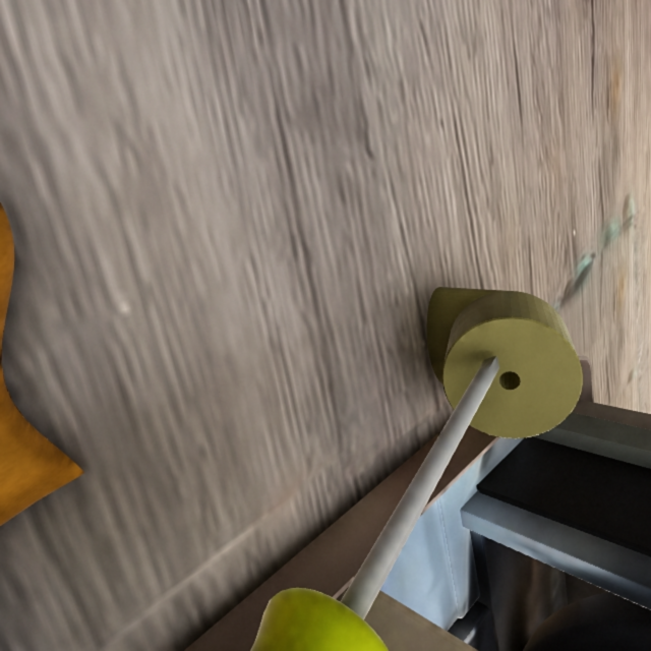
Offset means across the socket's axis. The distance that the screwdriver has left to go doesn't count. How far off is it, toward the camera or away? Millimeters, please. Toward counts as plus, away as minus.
+8.3 mm
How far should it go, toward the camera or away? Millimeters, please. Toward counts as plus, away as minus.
-8.3 mm
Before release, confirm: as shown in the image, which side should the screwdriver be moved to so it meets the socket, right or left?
Right
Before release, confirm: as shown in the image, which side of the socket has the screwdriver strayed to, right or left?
Left
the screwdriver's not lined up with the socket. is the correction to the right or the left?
to the right
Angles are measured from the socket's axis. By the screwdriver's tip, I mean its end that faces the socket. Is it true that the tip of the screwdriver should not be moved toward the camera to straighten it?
Yes
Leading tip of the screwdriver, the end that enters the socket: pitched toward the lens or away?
Toward the lens
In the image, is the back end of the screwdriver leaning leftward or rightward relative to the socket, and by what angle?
Leftward, 15°
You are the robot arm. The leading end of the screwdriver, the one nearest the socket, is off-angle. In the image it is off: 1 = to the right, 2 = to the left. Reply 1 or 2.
1
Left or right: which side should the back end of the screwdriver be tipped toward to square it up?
Right
